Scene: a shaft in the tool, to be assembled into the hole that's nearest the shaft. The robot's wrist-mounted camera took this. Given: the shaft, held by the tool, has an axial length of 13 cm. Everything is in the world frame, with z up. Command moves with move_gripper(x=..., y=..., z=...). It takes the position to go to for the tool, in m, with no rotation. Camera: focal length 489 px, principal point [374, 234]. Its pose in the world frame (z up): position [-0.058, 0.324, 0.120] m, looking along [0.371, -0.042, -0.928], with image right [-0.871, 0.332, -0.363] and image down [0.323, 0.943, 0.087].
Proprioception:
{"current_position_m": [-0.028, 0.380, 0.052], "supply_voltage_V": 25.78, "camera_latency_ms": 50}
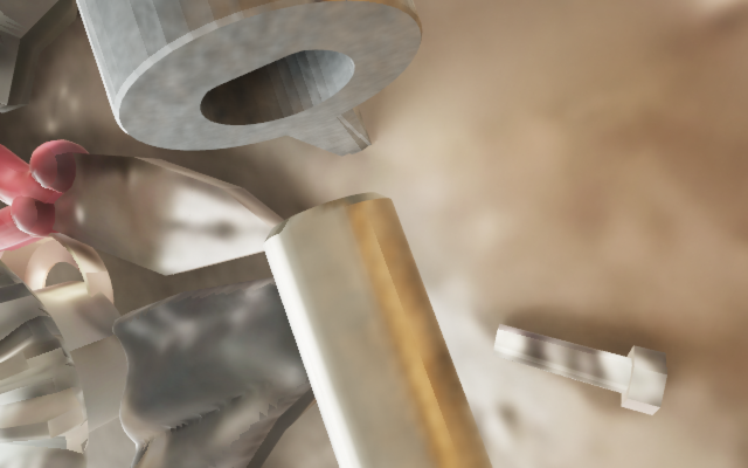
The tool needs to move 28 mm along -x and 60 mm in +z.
move_gripper(x=-0.056, y=0.380, z=0.112)
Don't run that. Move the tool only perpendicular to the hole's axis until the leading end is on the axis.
move_gripper(x=-0.029, y=0.380, z=0.054)
